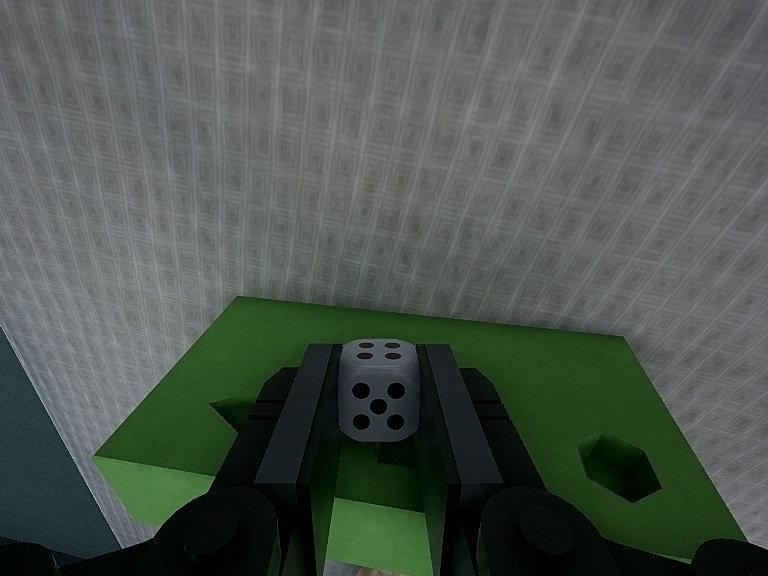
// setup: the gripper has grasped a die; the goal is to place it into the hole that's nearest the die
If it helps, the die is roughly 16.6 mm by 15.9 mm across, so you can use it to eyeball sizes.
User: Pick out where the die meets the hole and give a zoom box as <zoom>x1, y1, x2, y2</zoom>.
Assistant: <zoom>240, 290, 520, 570</zoom>
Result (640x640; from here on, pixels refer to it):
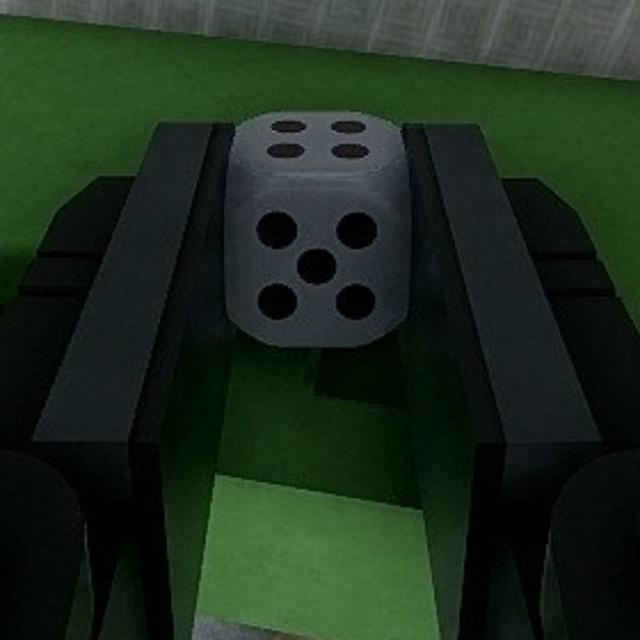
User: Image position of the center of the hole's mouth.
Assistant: [402, 329]
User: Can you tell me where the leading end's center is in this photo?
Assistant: [317, 300]
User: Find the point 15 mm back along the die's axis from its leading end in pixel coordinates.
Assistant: [318, 154]
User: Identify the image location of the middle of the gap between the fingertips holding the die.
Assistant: [318, 253]
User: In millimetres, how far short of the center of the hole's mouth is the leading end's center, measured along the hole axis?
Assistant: 4 mm
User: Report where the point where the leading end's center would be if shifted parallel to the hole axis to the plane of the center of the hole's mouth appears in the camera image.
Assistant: [316, 328]
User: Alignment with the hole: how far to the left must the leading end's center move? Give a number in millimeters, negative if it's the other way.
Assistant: -9
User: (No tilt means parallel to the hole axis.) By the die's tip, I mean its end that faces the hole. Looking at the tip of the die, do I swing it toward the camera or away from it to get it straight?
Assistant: Away
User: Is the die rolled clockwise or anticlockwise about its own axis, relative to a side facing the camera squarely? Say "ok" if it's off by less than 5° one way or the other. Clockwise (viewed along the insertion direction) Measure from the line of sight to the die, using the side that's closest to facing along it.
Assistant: ok
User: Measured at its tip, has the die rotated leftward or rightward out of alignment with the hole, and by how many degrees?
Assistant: Rightward, 2°
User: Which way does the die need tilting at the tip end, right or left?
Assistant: Left
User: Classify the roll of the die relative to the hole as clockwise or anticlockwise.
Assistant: anticlockwise
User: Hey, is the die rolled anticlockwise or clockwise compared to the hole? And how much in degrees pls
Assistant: anticlockwise, 9°
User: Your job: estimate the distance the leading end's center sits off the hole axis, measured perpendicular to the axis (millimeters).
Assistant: 9 mm
